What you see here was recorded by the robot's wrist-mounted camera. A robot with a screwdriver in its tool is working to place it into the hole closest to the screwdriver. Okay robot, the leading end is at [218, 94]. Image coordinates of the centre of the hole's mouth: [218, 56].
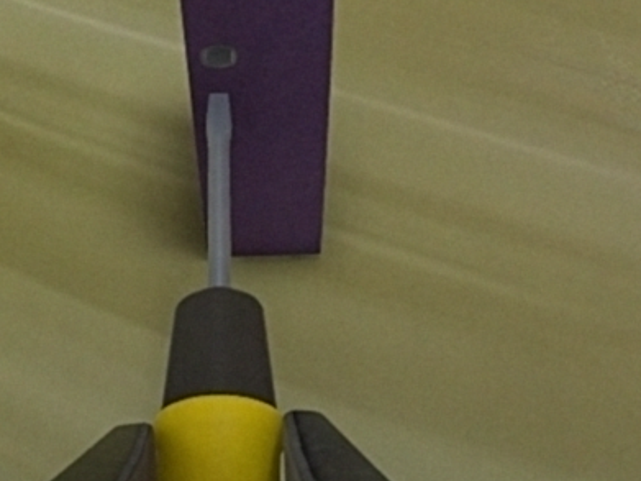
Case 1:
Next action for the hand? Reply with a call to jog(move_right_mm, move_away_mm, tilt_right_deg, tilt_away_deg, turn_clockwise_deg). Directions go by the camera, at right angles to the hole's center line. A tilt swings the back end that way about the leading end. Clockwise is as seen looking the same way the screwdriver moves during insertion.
jog(-0.2, -3.6, -1, 2, 0)
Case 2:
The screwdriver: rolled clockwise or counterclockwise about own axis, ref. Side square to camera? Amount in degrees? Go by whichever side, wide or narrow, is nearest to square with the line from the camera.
Counterclockwise, 2 deg
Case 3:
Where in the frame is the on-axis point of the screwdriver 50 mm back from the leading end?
[219, 332]
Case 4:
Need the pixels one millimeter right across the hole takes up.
5.4
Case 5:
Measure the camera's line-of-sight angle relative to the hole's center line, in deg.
42 deg
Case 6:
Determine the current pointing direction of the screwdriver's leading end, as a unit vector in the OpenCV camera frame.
[0.01, -0.64, 0.77]
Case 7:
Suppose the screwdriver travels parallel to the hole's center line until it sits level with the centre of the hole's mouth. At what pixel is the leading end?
[219, 71]
